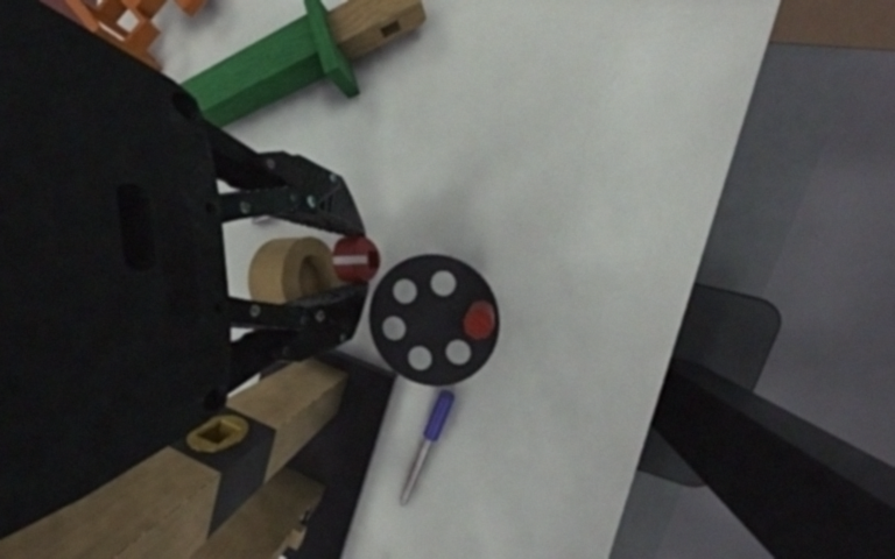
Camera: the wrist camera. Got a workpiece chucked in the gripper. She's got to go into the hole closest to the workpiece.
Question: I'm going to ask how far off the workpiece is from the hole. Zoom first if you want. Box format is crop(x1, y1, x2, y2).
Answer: crop(250, 190, 400, 340)
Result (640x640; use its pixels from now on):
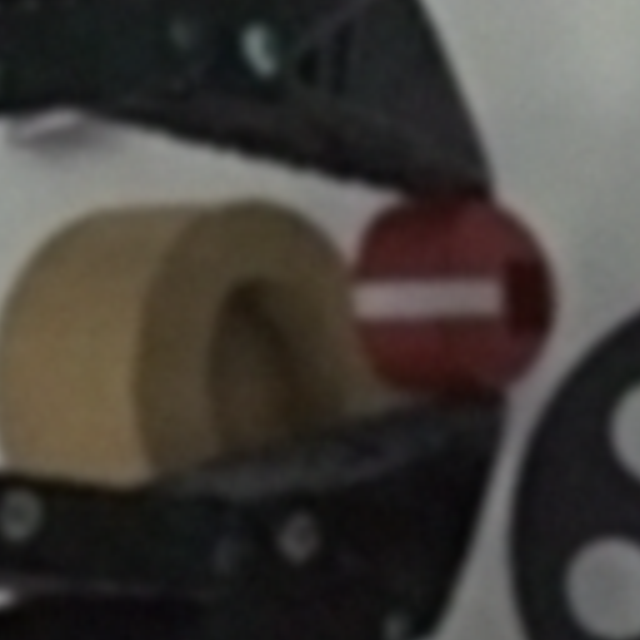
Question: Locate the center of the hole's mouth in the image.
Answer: [280, 384]
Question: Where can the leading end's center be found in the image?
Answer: [412, 299]
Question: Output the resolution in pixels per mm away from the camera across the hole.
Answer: 3.8
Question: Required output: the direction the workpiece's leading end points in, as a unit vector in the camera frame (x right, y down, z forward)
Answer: [-0.95, 0.01, 0.30]
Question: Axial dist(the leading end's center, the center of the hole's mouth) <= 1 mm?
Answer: no
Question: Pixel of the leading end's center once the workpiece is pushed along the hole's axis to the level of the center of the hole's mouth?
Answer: [269, 305]
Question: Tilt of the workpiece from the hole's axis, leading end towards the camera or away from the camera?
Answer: away
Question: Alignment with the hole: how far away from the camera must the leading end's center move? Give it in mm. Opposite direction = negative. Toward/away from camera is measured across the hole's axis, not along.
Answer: 2
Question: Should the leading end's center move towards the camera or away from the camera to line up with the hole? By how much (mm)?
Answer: away, 2 mm
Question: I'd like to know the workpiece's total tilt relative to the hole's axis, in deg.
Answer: 8°
